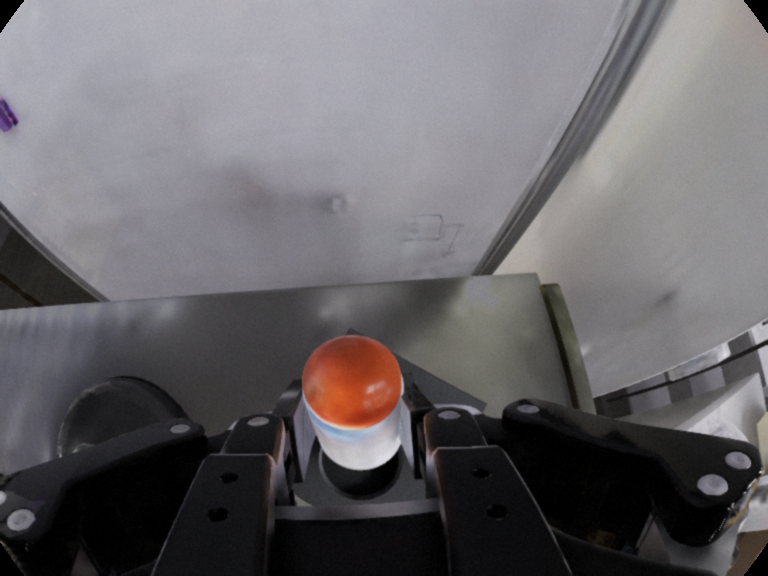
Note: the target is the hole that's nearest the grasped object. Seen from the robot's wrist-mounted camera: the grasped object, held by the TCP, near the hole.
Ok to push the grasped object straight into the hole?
Not yet. Tilt the grasped object's tail end 4 degrees to the right and 16 degrees toward the bottom of the picture, pivoting on its leading end. Move the grasped object 13.2 mm toward the bottom of the picture. Then push it straight in.
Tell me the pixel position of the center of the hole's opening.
[360, 460]
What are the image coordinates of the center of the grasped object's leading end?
[360, 431]
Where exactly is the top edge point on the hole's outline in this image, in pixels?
[361, 420]
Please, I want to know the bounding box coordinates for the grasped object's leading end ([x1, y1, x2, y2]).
[319, 394, 402, 470]
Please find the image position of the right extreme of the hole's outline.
[402, 460]
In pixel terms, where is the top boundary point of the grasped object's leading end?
[361, 394]
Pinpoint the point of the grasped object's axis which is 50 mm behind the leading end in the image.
[351, 376]
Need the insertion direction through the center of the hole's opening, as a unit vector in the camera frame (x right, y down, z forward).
[-0.08, 0.47, 0.88]
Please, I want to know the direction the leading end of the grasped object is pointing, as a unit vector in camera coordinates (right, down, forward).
[-0.01, 0.69, 0.72]
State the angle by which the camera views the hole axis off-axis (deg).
3 degrees
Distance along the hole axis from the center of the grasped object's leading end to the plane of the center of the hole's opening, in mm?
Unclear from nearly end-on: about 3 to 18 mm. A side view would settle it.
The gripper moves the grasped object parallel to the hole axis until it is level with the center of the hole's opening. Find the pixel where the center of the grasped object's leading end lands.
[360, 431]
